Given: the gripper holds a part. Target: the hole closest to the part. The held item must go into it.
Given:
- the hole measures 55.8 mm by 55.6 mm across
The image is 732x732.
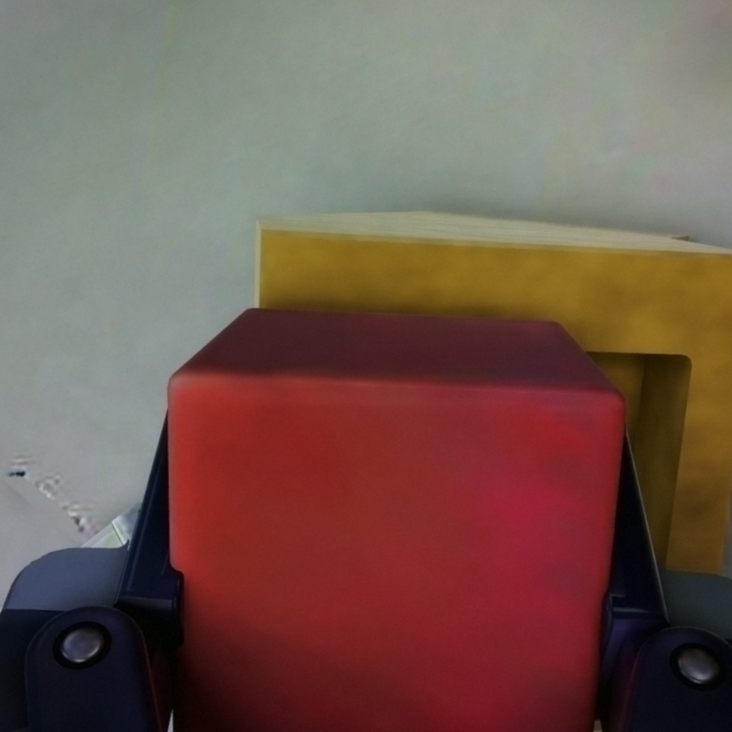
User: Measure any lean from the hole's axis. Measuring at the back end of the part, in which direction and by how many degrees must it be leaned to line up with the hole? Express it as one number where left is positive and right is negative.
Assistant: -10°
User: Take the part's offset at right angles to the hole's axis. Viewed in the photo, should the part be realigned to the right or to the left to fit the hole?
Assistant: Right
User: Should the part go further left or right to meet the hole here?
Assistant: right
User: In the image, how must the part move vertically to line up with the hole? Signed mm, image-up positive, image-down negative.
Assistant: -12.4 mm
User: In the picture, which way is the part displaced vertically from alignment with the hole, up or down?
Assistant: Up
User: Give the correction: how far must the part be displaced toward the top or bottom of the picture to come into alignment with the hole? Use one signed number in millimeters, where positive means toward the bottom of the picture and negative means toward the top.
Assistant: +12.4 mm
